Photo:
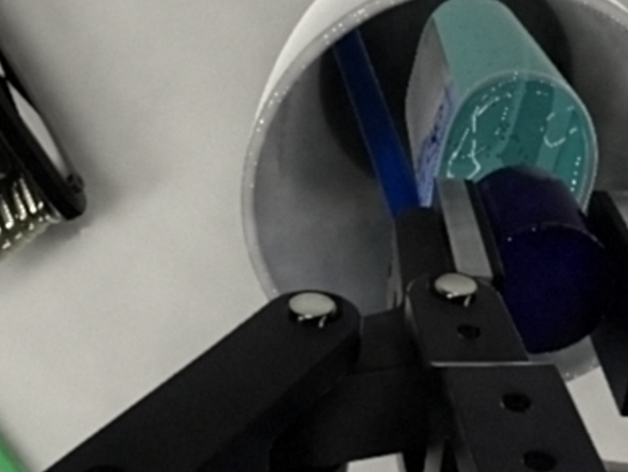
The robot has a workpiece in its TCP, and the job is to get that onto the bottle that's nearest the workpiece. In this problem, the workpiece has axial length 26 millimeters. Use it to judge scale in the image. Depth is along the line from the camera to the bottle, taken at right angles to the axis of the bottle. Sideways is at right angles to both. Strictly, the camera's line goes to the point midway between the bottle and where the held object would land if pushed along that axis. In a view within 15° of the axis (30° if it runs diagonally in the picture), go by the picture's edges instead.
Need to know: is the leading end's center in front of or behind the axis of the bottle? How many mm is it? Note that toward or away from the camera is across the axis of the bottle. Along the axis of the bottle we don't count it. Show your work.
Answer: Leading end at (517, 222), bottle at (517, 212)
Gap along the axis ≈ 12.5 mm
Pushed straight on, it lands at (507, 194)
Its miss has a component of 19.6 px toward the viewer
Scale that way ≈ 4.75 px/mm
Offset = 19.6 / 4.75 = 4.1 mm
Final answer: in front, 4.1 mm

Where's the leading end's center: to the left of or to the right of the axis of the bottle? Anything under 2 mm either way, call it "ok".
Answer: ok

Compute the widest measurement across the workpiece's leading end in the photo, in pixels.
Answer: 125 px

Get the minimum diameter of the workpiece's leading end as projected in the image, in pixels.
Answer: 112 px

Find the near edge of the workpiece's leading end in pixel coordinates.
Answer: (497, 167)

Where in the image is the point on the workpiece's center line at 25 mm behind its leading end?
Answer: (543, 289)

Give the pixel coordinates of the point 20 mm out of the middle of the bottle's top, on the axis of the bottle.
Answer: (533, 259)

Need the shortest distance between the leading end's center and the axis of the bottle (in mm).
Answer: 4.2 mm
